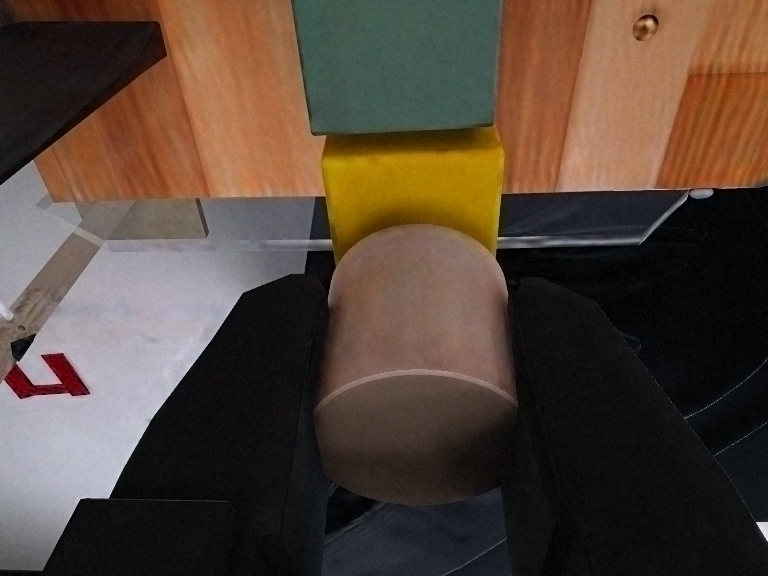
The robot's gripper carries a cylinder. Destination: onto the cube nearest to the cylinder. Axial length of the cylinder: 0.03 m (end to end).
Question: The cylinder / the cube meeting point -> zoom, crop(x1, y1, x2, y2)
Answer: crop(170, 90, 610, 530)
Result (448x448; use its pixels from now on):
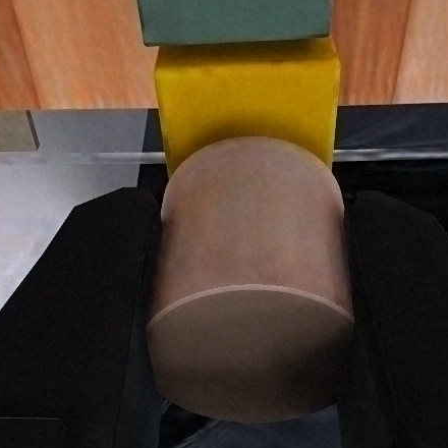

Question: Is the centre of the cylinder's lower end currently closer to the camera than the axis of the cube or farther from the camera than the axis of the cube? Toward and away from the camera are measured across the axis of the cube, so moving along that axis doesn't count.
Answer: farther

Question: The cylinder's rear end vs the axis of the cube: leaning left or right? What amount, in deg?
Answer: left, 1.2°

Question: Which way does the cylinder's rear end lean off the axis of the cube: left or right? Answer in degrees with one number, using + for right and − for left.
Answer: -1.2

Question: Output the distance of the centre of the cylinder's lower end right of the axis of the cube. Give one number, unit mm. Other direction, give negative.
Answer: 0

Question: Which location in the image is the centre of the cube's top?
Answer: [248, 142]

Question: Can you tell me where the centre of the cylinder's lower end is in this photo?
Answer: [251, 208]

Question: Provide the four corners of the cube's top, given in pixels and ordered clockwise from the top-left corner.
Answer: [150, 69], [343, 61], [330, 203], [170, 208]

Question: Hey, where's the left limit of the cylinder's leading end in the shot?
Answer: [164, 210]

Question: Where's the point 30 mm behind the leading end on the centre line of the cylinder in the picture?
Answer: [252, 365]

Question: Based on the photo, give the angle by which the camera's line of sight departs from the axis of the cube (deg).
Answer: 33.7°

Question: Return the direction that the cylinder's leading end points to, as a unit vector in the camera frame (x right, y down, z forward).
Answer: [0.04, -0.64, 0.77]

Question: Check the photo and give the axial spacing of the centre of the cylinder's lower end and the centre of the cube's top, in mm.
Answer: 10 mm

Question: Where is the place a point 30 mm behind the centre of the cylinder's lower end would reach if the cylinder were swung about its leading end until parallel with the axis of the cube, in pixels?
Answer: [258, 364]

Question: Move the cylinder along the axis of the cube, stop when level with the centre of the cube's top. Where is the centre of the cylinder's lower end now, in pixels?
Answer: [250, 173]

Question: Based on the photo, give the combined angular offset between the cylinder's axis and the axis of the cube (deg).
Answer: 1.2°
